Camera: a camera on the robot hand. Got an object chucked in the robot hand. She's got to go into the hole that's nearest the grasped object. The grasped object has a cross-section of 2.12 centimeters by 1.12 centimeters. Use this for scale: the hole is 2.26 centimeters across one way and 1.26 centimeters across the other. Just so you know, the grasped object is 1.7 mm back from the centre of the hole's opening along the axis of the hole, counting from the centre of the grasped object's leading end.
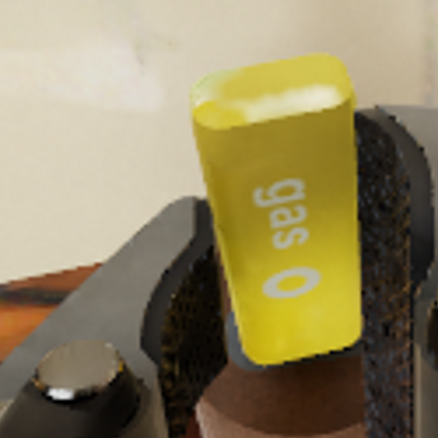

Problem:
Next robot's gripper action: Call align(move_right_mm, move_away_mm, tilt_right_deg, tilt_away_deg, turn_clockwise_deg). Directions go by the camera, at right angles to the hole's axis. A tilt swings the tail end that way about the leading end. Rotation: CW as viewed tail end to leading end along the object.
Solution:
align(0.3, 2.6, 1, 4, 4)

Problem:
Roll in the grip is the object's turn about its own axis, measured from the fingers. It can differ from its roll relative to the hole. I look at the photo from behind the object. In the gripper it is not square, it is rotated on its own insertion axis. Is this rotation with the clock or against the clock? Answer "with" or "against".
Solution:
against

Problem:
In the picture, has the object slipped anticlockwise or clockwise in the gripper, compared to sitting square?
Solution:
anticlockwise
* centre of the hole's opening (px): (302, 326)
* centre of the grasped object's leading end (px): (301, 333)
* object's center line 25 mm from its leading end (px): (291, 252)
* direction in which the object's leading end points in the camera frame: [0.03, 0.65, 0.76]
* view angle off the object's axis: 30 degrees
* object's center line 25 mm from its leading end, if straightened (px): (293, 243)
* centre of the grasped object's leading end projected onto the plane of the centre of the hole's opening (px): (302, 339)
